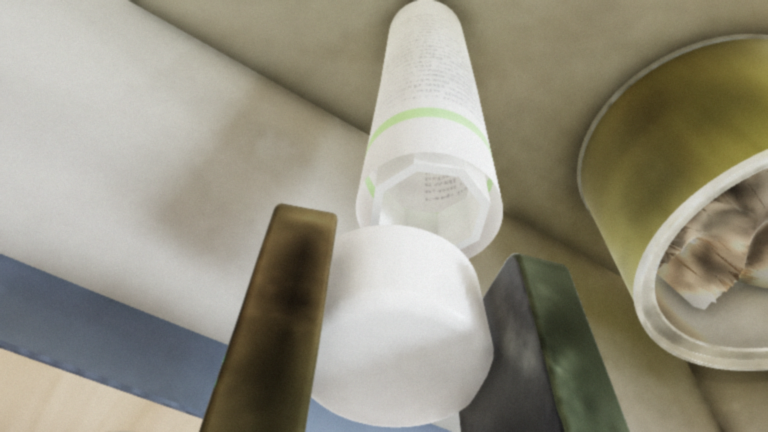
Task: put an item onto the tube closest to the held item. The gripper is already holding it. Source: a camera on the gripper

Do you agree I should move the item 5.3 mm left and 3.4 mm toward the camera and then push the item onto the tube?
Not yet. That move goes the wrong way. Swing the item's tail end 3° left and 4° away from the camera, pivoting on its leading end. Shift the item 5.3 mm right and 3.4 mm toward the camera. Then slide it straight on.
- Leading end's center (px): (392, 293)
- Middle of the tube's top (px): (428, 214)
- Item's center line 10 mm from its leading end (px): (392, 347)
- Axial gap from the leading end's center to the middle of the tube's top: 14.3 mm
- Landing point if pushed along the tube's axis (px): (396, 230)
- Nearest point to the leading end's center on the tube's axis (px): (430, 276)
